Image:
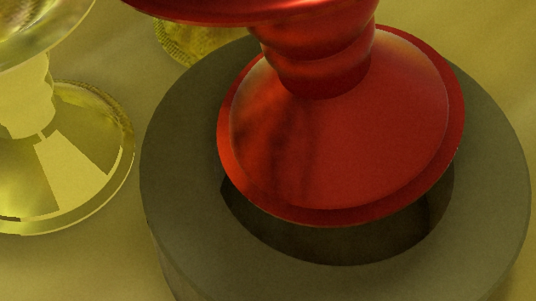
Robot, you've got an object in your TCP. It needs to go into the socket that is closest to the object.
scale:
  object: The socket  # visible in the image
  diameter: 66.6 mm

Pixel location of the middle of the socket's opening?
(333, 156)
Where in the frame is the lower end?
(335, 118)
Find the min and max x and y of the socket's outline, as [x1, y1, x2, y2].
[214, 68, 454, 265]
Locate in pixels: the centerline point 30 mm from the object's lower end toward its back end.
(318, 41)
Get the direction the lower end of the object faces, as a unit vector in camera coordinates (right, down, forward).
[0.24, 0.49, 0.84]
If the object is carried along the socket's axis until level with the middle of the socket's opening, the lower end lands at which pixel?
(330, 146)
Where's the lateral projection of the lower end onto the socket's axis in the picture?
(338, 129)
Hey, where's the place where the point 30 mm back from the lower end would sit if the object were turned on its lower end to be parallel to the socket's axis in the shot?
(351, 34)
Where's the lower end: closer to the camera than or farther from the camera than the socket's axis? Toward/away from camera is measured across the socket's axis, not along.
farther
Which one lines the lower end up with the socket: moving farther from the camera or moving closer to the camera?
closer
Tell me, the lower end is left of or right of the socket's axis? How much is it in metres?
left, 0.0014 m
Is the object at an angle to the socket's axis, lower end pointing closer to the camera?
no
